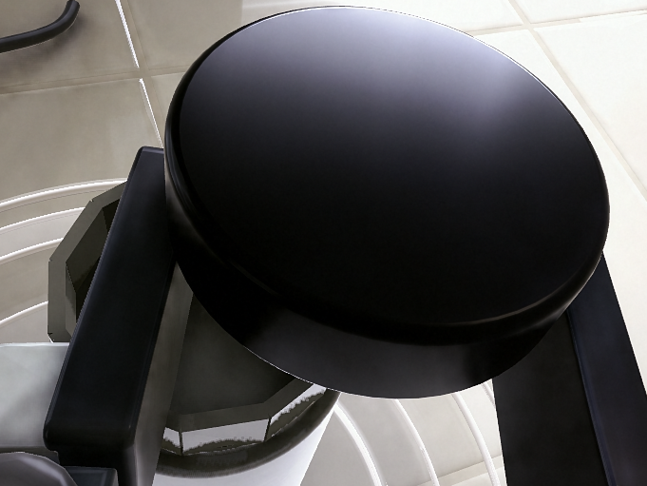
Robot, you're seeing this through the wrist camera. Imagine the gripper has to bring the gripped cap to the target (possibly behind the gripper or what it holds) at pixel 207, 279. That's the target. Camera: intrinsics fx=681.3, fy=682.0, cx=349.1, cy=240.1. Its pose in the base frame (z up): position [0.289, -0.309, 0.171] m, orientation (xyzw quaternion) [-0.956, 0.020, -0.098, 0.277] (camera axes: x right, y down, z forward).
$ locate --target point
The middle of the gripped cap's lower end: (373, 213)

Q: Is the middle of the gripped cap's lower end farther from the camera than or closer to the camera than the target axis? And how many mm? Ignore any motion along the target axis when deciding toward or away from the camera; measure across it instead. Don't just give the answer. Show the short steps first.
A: Bottom at (373, 213), target at (207, 279)
Gap along the axis ≈ 16.8 mm
Pushed straight on, it lands at (347, 284)
Its miss has a component of 19.2 px farther from the camera
Scale that way ≈ 6.67 px/mm
Offset = 19.2 / 6.67 = 2.9 mm
So: 2.9 mm farther
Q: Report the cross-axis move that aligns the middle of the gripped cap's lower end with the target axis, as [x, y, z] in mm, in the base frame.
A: [-18.4, 0.7, 0.0]
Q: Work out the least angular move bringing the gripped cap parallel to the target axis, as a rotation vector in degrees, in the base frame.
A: [5, -1, 0]
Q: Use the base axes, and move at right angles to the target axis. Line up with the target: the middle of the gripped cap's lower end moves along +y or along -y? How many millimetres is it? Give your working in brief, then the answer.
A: Move right ≈ -18.1 mm, along [0.98, -0.20, 0.00]
Move farther from the camera ≈ -2.9 mm, along [0.20, 0.98, 0.00]
y: -18.1 × -0.2 + -2.9 × 0.98 = 0.8 mm
So: 0.8 mm +y
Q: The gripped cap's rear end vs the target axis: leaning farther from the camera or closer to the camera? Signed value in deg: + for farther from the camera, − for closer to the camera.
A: 5
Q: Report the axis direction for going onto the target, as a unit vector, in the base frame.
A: [0.00, 0.00, -1.00]
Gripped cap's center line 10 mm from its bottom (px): (394, 150)
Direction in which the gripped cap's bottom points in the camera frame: [-0.19, 0.60, 0.77]
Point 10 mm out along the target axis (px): (207, 237)
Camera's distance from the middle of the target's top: 9.0 cm
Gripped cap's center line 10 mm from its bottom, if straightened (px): (393, 157)
